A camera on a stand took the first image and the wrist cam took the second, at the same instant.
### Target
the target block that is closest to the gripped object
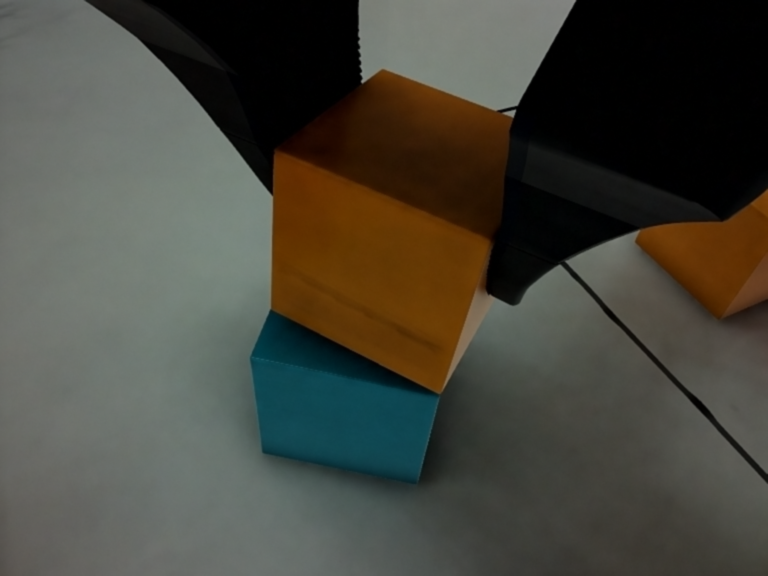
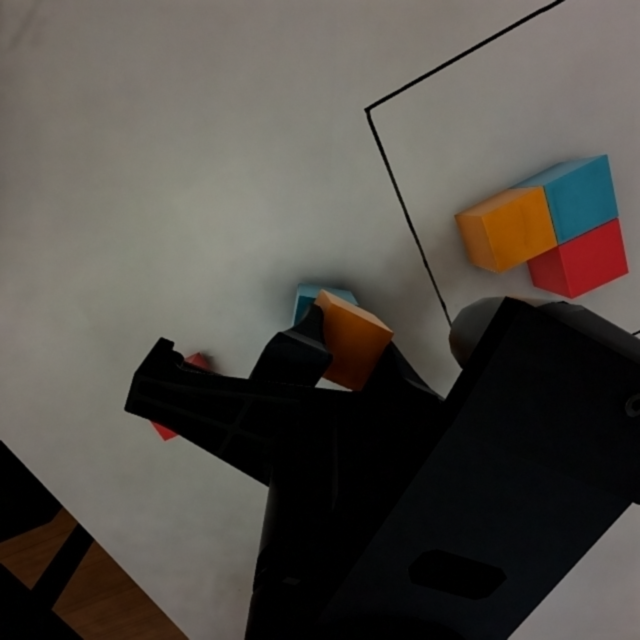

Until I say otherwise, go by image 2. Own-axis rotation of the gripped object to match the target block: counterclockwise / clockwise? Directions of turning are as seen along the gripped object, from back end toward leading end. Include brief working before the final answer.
Across its leading end, its midline runs from [320, 354] to [348, 302]
Matched to the target block, that would run from [328, 356] to [340, 299]
So it's rolled about 17° clockwise
Answer: Counterclockwise
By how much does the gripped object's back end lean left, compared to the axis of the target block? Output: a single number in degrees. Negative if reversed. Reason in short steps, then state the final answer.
Leading end at [334, 328]
30 mm back along its center line: [342, 344]
If it were straight, that would be at [339, 346]
The difference has a component of 3.8 px right
At about 1.75 px/mm, that's 3.8 / 1.75 = 2.2 mm
Its back end leans asin(2.2 / 30) = 4° that way, so its leading end points left
Answer: -4
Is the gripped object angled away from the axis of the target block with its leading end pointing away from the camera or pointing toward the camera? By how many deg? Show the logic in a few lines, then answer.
If it were straight, the gripped object would be seen about 21° from end-on
It's seen about 20° from end-on
Its back end leans 21 - 20 = 1° toward the camera, so its leading end points away from the camera
Answer: 1° away
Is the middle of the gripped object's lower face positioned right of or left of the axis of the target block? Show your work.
Leading end at [334, 328], target block at [323, 329]
Gap along the axis ≈ 3.1 mm
Pushed straight on, it lands at [333, 327]
Its miss has a component of 10.4 px right
Scale that way ≈ 1.5 px/mm
Offset = 10.4 / 1.5 = 6.9 mm
Answer: Right
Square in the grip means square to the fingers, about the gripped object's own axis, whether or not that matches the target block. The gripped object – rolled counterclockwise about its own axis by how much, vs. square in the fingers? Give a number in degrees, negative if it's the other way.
-1
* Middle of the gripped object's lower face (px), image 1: [394, 294]
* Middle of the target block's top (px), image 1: [363, 306]
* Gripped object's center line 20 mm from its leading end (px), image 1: [409, 225]
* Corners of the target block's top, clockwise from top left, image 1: [301, 232], [461, 262], [440, 398], [247, 359]
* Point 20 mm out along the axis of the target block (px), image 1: [368, 242]
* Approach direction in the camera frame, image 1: [-0.08, 0.68, 0.73]
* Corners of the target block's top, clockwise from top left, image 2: [298, 295], [359, 305], [346, 361], [288, 352]
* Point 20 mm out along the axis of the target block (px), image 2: [325, 340]
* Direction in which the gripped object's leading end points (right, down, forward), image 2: [-0.12, -0.27, 0.96]
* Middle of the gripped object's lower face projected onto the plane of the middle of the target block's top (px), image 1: [393, 303]
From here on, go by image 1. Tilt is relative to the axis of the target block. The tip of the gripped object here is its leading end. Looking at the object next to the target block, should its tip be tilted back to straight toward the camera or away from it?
Its tip should be tilted back away from the camera.
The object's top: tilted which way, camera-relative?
Away from the camera.
